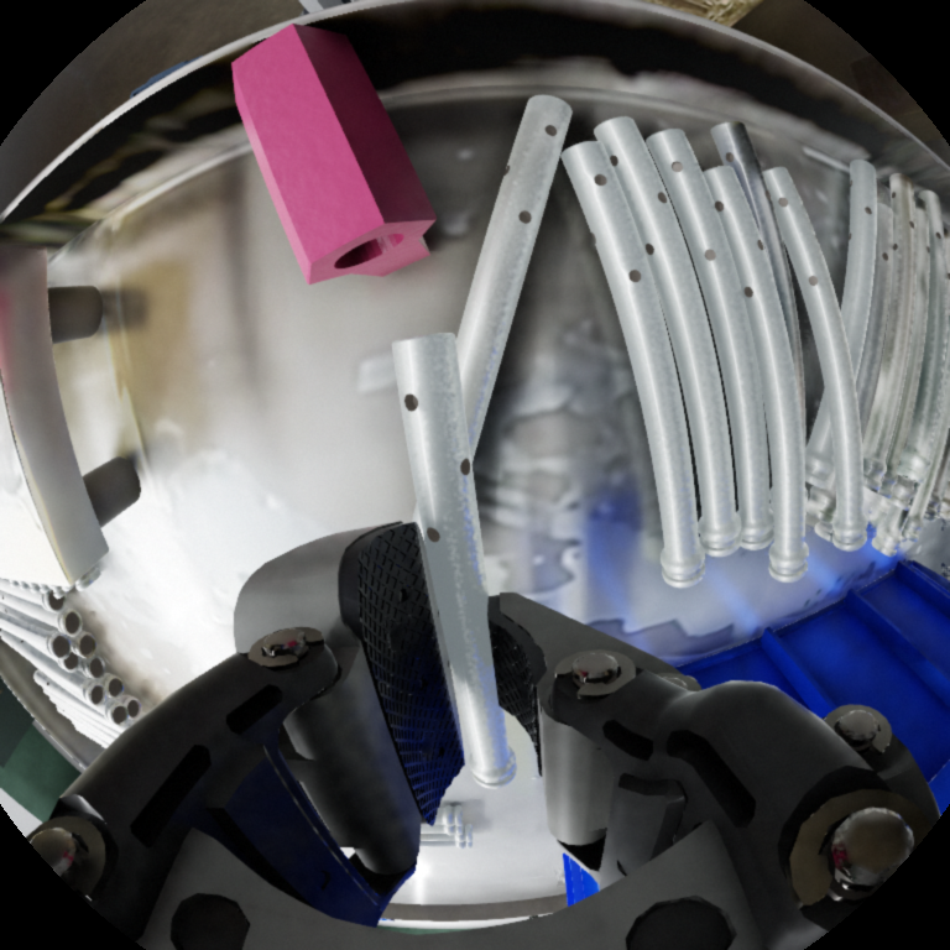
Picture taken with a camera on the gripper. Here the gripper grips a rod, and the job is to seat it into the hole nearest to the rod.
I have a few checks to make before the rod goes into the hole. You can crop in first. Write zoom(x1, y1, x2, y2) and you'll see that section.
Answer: zoom(240, 140, 670, 570)
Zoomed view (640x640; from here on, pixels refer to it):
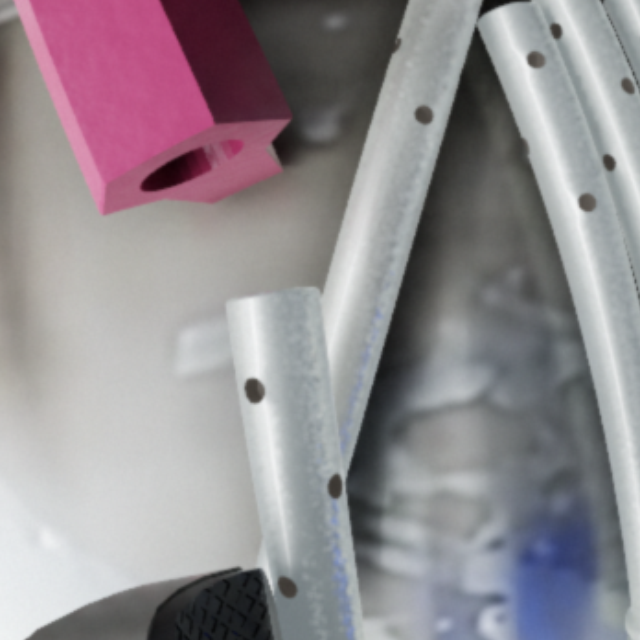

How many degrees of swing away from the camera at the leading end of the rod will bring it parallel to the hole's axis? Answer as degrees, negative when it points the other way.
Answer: -3

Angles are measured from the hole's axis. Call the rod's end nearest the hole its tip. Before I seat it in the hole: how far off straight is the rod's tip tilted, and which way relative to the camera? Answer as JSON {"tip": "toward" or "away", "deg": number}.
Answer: {"tip": "away", "deg": 3}
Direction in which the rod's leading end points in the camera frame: [-0.12, -0.95, -0.30]

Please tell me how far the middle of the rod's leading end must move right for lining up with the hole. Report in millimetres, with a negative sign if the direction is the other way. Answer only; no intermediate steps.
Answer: -2.5
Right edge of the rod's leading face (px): (319, 286)
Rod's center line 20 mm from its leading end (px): (295, 456)

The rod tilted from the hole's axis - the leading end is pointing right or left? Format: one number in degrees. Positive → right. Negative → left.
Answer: 16

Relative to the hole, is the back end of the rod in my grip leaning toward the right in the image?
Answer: No
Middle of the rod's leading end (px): (272, 293)

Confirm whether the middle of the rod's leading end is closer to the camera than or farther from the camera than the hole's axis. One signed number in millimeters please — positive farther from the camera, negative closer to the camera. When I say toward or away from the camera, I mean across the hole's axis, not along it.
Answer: 0.3
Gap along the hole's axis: 18.1 mm
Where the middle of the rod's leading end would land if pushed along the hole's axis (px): (212, 157)
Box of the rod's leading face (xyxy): [225, 286, 319, 300]
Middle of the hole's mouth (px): (192, 166)
